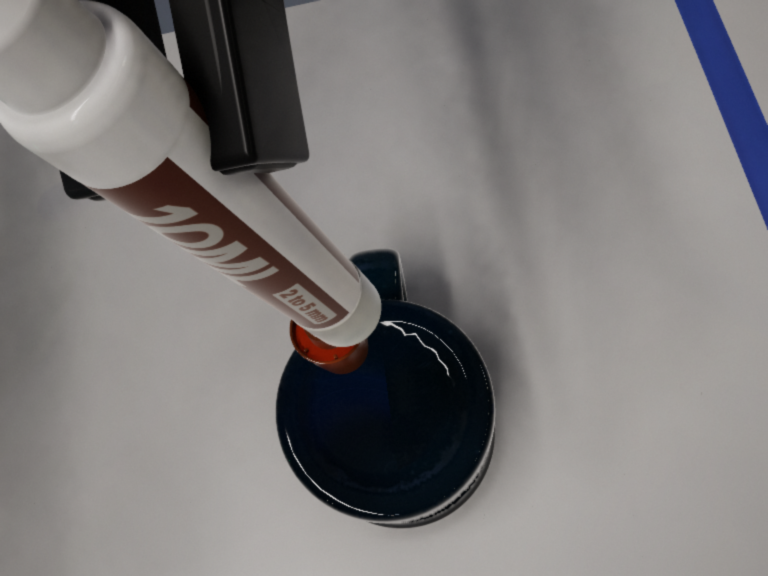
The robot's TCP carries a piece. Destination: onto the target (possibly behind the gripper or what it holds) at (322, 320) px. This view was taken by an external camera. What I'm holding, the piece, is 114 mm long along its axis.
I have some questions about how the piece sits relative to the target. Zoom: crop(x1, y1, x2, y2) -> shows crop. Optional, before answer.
crop(270, 250, 410, 390)
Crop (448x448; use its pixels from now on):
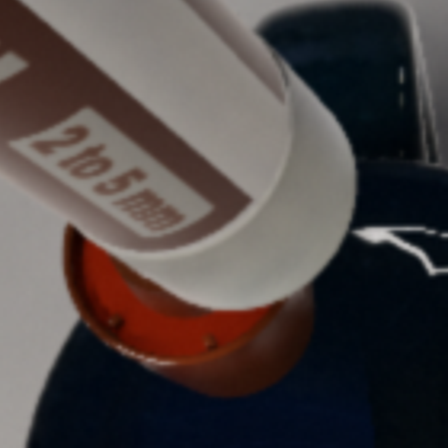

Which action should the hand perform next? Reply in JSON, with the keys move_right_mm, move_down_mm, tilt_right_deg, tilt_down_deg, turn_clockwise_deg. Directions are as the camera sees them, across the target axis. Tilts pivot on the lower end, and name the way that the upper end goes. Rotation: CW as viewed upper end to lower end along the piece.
{"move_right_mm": -6.1, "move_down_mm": 1.6, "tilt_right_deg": 9, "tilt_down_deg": -1, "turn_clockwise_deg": 0}

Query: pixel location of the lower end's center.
[242, 194]

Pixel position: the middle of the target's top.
[167, 225]

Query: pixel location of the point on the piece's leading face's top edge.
[244, 81]

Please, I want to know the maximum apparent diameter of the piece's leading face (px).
241

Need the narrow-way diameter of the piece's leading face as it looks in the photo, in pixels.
217

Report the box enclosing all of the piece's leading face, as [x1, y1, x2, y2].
[129, 81, 358, 311]

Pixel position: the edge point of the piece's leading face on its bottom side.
[240, 311]

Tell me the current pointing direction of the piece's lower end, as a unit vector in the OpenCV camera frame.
[0.26, 0.30, 0.92]

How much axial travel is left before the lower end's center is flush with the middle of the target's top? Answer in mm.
2.3 mm

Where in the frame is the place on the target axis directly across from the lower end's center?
[160, 217]
